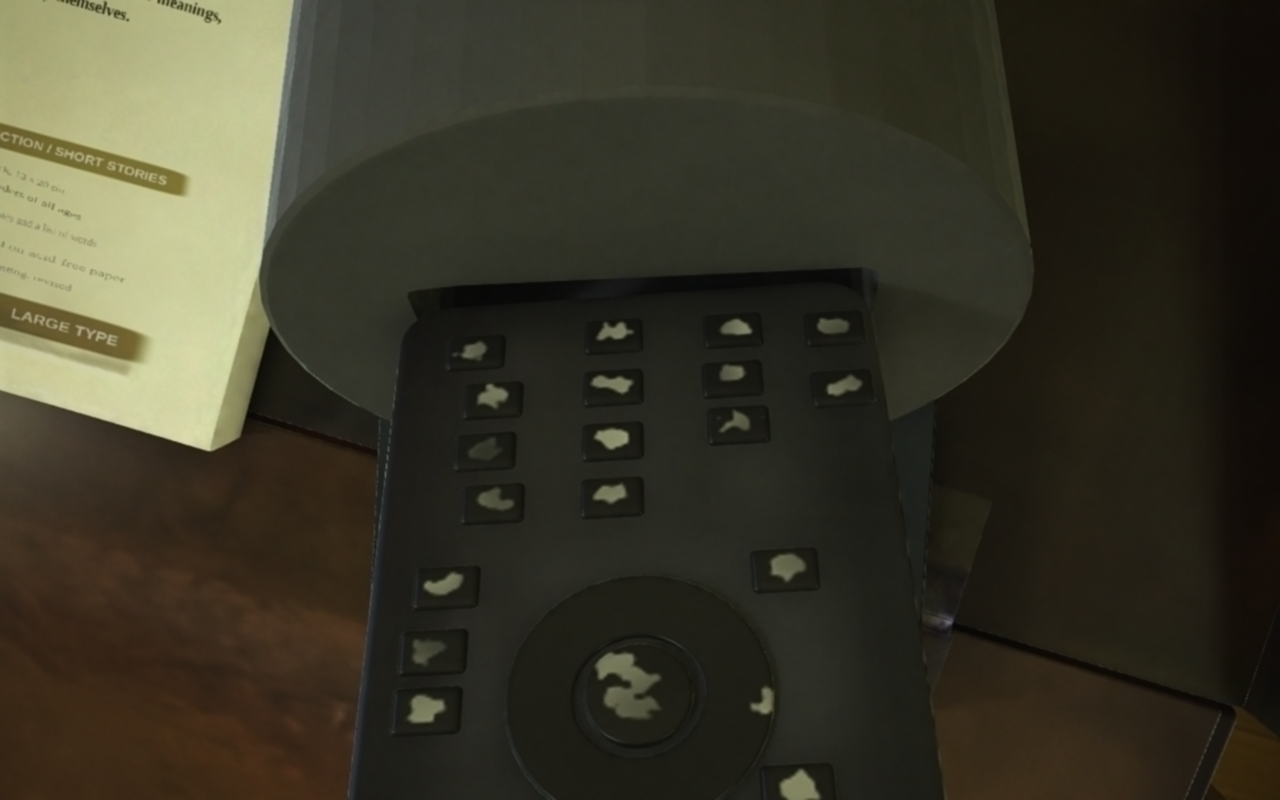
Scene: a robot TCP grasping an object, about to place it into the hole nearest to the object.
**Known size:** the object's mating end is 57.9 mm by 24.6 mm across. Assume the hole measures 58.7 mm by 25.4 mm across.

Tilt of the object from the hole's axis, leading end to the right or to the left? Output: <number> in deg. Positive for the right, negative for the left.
-0.4
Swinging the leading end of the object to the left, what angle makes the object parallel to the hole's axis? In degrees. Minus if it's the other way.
-0.4
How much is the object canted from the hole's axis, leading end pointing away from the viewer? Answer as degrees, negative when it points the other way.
12.0
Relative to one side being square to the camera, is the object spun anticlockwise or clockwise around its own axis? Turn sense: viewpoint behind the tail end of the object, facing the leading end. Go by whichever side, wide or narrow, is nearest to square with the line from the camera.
Anticlockwise
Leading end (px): x=640, y=348
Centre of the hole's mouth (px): x=646, y=326
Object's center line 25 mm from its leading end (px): x=643, y=511
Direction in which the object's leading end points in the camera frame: [-0.01, -0.80, 0.60]
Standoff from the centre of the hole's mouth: 3.4 mm
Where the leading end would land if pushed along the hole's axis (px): x=640, y=325
